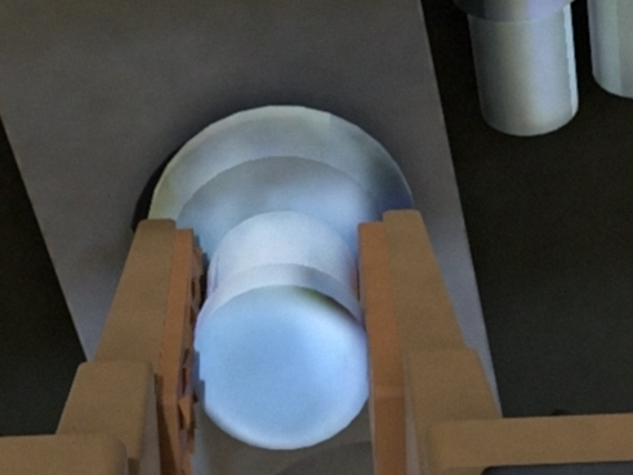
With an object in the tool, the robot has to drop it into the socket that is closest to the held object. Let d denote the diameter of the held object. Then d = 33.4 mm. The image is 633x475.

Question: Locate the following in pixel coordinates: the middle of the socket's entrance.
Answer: (268, 226)
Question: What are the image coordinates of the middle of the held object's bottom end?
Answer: (282, 232)
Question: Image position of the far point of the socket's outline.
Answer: (298, 328)
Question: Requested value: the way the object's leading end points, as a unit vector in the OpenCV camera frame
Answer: [-0.01, -0.25, 0.97]
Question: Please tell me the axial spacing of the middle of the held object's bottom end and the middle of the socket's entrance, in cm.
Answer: 0.77 cm
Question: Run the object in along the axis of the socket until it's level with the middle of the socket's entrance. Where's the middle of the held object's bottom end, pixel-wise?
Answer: (271, 195)
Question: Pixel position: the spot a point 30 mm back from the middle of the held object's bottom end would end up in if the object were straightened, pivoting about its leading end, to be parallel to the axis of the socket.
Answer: (332, 400)
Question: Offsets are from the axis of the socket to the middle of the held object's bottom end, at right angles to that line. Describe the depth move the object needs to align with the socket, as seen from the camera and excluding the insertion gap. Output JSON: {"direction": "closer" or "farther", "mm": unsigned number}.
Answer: {"direction": "farther", "mm": 4.6}
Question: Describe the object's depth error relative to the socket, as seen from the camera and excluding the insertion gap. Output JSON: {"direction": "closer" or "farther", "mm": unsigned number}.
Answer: {"direction": "closer", "mm": 4.6}
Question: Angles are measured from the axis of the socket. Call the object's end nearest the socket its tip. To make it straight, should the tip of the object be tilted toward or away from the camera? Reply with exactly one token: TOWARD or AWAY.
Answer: TOWARD
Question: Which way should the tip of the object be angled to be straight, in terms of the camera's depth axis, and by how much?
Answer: Toward the camera, 14°
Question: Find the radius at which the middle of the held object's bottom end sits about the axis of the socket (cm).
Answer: 0.48 cm
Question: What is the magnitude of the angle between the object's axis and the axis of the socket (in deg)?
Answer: 16°
